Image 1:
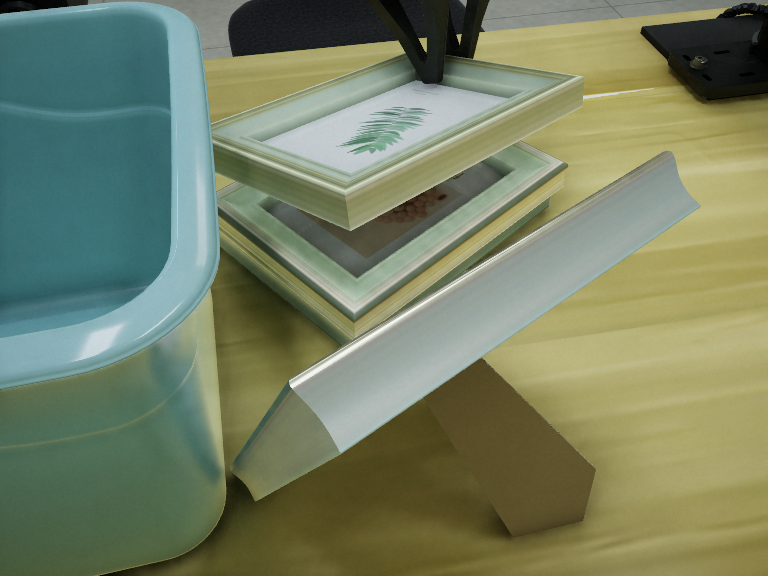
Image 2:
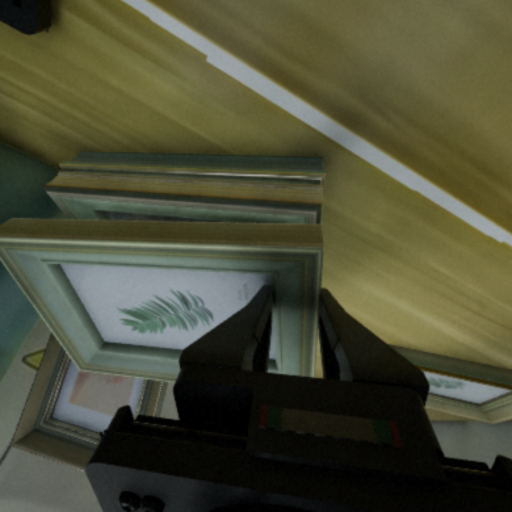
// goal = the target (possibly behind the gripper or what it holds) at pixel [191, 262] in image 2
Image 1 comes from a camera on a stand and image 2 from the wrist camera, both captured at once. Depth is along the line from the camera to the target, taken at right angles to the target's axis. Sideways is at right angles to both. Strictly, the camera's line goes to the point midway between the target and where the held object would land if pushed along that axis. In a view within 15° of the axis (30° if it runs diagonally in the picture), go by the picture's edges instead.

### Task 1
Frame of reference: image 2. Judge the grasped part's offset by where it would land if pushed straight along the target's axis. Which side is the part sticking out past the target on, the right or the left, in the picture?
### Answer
right
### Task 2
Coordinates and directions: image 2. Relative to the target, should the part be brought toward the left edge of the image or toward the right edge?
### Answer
It should be brought toward the left edge.
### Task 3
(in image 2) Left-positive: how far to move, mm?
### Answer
1.5 mm
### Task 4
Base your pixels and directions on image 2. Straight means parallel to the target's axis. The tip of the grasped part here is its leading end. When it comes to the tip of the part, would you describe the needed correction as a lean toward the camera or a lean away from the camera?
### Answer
Toward
